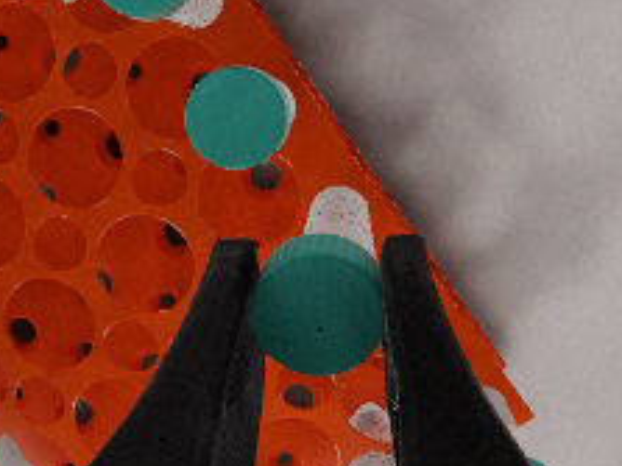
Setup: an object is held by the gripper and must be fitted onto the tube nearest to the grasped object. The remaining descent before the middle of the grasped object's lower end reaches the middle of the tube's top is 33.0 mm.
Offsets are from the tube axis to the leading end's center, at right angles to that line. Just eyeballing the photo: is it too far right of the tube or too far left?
It's too far left.
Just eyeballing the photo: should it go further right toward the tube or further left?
It should go further right.
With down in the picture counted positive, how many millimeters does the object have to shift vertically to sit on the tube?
4.0 mm
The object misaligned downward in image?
No
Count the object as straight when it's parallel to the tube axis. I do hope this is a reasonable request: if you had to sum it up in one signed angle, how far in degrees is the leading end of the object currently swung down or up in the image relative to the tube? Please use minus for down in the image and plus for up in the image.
+6°
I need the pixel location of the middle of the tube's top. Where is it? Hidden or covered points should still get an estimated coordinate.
(336, 270)
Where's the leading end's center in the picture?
(321, 293)
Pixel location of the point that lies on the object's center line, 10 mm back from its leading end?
(318, 316)
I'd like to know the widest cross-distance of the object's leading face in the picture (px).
131
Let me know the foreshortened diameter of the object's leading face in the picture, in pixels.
119
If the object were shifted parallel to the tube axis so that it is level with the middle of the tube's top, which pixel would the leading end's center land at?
(325, 251)
